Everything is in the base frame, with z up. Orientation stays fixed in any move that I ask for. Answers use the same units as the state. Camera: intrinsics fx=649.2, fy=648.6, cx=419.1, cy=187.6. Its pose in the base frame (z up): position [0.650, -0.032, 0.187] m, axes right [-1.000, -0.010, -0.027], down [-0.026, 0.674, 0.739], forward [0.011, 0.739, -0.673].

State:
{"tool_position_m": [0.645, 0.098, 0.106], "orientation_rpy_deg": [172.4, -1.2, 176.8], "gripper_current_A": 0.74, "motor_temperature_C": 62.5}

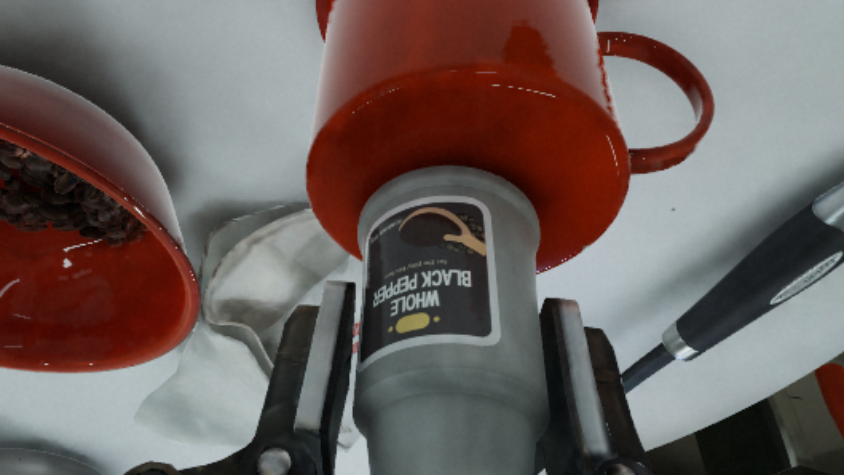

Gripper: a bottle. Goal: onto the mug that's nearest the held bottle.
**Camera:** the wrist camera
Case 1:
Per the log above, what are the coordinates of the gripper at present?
[0.645, 0.098, 0.106]

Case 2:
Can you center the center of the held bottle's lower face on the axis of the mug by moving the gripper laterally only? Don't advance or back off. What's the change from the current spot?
[-0.004, -0.008, 0.000]

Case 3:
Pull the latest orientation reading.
[172.4, -1.2, 176.8]
